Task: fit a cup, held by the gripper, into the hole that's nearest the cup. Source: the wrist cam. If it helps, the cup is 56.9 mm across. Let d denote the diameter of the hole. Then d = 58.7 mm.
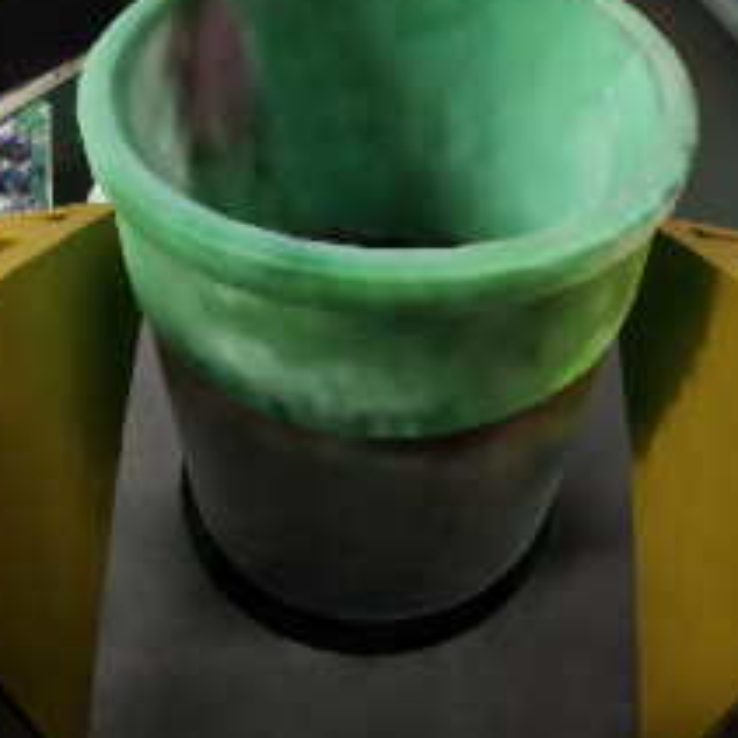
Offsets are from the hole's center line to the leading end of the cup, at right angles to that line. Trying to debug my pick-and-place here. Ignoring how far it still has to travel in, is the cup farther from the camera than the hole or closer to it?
Farther
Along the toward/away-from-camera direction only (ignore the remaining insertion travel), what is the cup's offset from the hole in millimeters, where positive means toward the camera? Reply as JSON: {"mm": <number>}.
{"mm": -3.6}
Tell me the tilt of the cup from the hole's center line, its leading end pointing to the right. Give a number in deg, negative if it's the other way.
0
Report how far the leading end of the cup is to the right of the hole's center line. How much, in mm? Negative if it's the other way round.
0.5
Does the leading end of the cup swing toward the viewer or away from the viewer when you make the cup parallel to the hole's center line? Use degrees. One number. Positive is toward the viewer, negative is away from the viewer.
0
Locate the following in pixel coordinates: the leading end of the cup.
[373, 449]
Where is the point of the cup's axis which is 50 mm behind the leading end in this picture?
[384, 215]
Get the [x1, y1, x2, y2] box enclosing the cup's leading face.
[191, 310, 553, 622]
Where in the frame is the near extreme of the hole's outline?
[356, 656]
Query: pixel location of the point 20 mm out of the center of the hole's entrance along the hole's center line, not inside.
[372, 404]
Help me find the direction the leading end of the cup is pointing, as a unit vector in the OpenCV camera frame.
[0.01, 0.69, 0.72]
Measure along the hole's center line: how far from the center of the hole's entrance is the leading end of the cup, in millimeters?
1.2 mm
